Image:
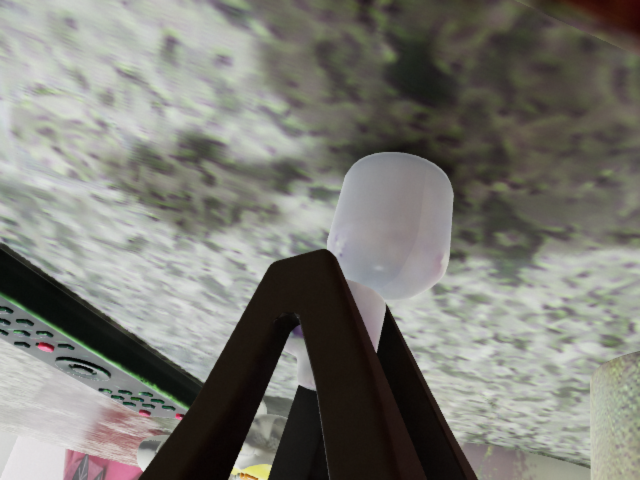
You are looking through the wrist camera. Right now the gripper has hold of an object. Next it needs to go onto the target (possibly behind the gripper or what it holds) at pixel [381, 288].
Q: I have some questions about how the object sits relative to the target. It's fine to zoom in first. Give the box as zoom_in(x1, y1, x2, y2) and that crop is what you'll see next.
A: zoom_in(200, 180, 500, 480)
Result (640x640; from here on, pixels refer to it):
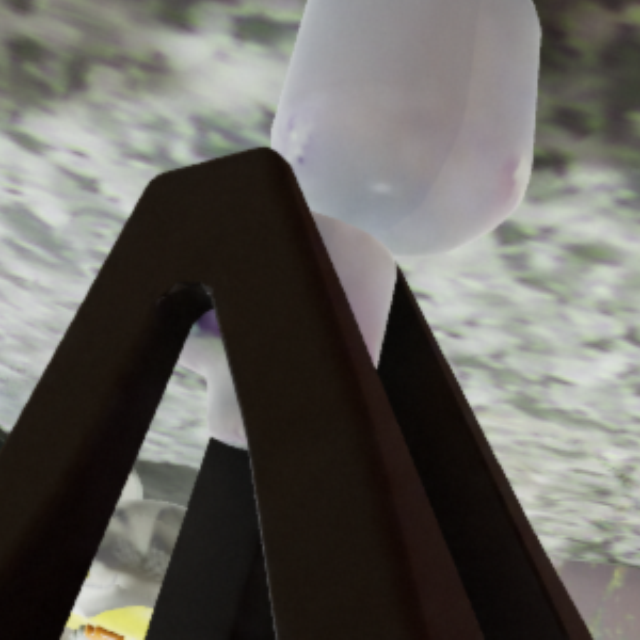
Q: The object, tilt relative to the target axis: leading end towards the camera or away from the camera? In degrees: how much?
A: 5 deg towards
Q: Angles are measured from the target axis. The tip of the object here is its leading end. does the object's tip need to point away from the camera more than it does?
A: yes
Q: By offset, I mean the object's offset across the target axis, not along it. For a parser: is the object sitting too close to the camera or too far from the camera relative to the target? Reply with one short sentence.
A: It is too close to the camera.
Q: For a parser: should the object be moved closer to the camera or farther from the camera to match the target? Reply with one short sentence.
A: It should be moved farther from the camera.
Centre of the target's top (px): (386, 231)
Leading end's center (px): (288, 242)
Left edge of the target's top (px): (309, 216)
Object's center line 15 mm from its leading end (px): (258, 383)
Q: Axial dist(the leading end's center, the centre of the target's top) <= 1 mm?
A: No
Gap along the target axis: 7.9 mm
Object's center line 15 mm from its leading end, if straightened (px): (259, 379)
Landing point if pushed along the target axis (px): (302, 175)
